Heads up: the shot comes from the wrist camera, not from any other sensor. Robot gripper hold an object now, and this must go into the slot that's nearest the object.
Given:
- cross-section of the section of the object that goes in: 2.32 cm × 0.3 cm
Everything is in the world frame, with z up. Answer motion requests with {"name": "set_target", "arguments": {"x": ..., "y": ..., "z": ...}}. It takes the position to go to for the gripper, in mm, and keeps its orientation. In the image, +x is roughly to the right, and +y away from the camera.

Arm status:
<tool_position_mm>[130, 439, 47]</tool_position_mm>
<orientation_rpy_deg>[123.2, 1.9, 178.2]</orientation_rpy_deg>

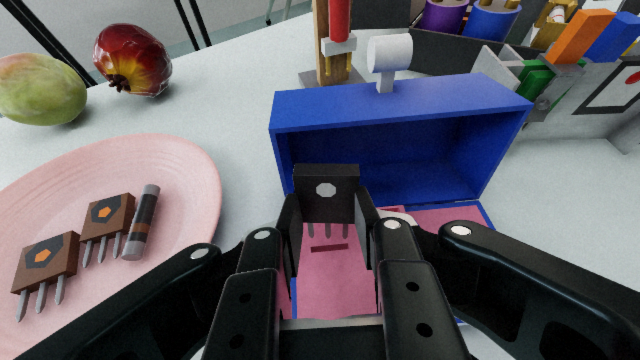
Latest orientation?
[123.2, 1.9, 178.2]
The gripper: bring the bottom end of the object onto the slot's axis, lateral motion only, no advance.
{"name": "set_target", "arguments": {"x": 130, "y": 438, "z": 47}}
